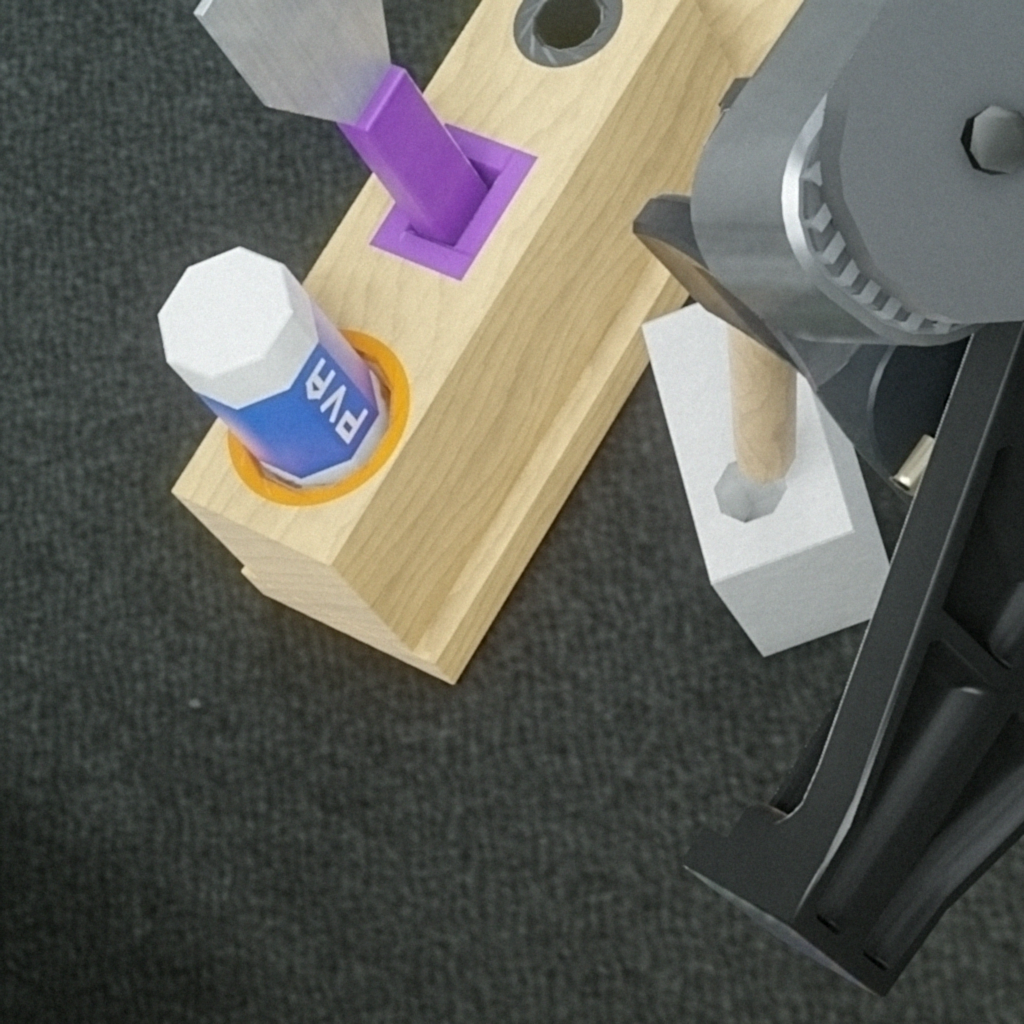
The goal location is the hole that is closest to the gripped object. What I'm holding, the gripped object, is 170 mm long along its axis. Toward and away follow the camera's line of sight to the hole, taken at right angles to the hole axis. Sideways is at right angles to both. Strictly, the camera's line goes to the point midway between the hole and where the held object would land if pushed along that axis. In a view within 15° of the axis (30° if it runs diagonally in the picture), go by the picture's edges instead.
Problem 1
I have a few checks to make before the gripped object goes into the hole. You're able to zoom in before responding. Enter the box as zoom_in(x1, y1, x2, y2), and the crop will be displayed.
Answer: zoom_in(660, 280, 910, 530)
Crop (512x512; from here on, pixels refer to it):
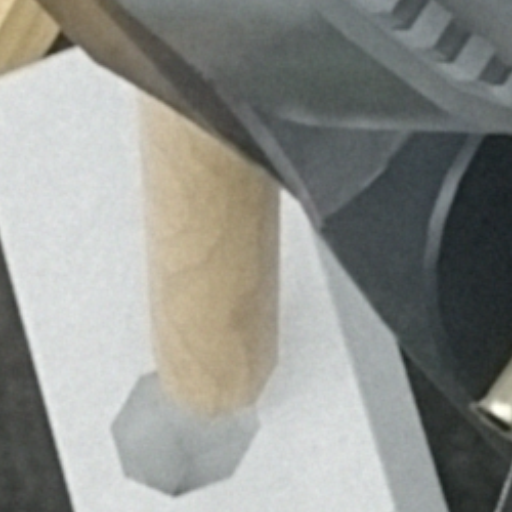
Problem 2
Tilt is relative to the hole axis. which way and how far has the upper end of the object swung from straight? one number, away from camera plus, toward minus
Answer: -21°
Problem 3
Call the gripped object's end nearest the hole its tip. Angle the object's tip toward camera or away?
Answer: toward
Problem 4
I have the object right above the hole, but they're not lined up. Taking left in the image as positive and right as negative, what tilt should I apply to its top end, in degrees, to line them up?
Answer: 7°
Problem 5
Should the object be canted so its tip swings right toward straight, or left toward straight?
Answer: Right
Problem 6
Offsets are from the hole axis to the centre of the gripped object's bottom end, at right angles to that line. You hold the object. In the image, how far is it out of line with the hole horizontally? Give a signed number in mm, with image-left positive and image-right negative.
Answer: -5.3 mm
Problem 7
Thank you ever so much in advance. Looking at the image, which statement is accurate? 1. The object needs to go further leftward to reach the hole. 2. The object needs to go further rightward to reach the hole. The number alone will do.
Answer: 1
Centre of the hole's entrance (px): (185, 426)
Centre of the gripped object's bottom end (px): (214, 357)
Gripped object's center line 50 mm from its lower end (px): (211, 214)
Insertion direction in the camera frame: [0.35, 0.43, 0.84]
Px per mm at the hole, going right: 11.6
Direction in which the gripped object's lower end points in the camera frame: [0.08, 0.21, 0.98]
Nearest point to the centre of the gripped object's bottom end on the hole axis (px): (158, 385)
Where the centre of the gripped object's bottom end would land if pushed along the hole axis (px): (241, 399)
